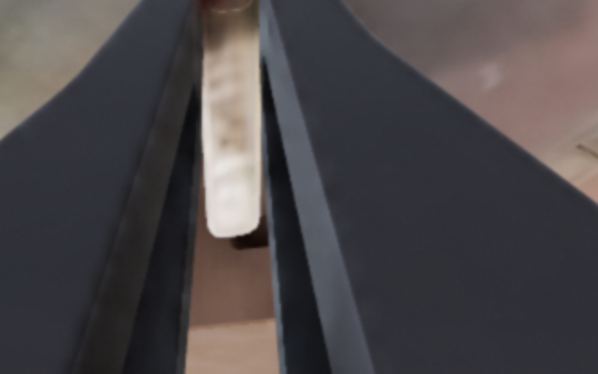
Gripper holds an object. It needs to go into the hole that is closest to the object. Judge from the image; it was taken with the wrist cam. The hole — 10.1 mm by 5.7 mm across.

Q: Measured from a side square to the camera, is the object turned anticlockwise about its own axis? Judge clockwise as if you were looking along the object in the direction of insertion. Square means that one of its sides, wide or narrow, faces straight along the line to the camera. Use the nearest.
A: yes
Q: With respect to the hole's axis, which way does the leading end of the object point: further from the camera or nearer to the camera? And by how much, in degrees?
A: nearer, 1°
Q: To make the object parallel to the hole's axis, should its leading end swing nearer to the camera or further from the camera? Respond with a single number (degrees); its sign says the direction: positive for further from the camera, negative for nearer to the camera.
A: +1
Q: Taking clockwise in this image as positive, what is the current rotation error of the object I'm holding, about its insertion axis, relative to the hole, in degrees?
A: -7°
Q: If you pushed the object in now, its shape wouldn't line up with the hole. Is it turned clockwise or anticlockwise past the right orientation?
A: It's turned anticlockwise past it.
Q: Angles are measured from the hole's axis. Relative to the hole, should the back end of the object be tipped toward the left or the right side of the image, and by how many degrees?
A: Toward the left side, 8 degrees
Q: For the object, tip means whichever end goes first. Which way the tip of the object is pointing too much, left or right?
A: It points too much to the left.
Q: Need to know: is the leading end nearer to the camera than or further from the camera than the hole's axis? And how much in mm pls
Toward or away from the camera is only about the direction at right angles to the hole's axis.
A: nearer, 8.3 mm
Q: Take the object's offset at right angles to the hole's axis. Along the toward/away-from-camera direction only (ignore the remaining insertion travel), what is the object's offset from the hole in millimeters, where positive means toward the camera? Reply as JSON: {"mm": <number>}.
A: {"mm": 8.3}
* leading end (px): (233, 226)
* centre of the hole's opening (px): (256, 231)
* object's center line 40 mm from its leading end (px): (229, 52)
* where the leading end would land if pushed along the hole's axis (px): (249, 285)
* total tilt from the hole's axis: 8°
